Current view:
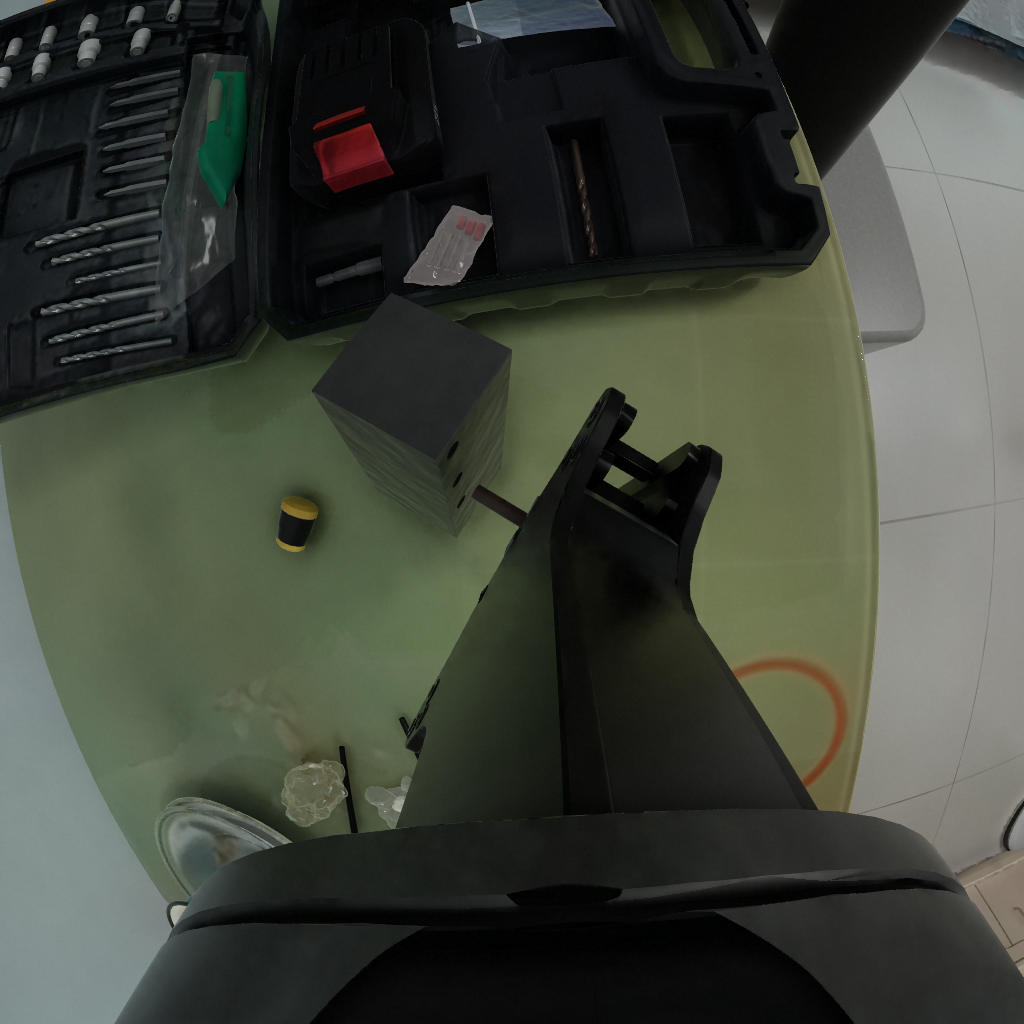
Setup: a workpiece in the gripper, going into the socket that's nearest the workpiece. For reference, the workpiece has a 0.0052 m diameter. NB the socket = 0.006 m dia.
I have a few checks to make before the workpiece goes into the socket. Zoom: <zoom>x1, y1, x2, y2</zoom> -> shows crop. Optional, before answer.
<zoom>430, 420, 540, 530</zoom>
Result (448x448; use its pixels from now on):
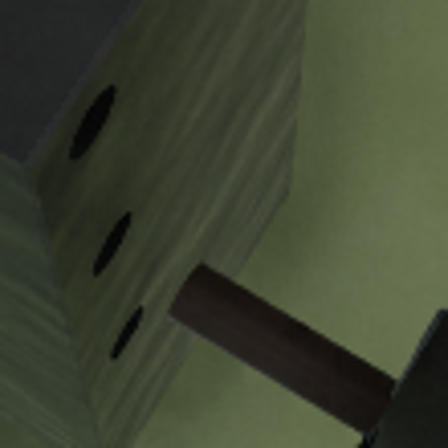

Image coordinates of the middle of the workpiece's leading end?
[184, 289]

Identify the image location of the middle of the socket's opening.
[112, 243]

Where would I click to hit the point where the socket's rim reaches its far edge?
[119, 247]

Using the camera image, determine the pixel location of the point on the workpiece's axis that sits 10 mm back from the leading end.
[290, 353]

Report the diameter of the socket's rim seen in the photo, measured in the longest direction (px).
75

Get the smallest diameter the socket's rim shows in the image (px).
15

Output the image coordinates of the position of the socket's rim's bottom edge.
[94, 276]

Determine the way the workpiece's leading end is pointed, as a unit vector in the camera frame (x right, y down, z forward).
[-0.85, -0.52, 0.06]

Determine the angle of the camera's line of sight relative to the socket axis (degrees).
78

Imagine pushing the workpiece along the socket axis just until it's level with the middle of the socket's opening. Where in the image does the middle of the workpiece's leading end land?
[110, 247]
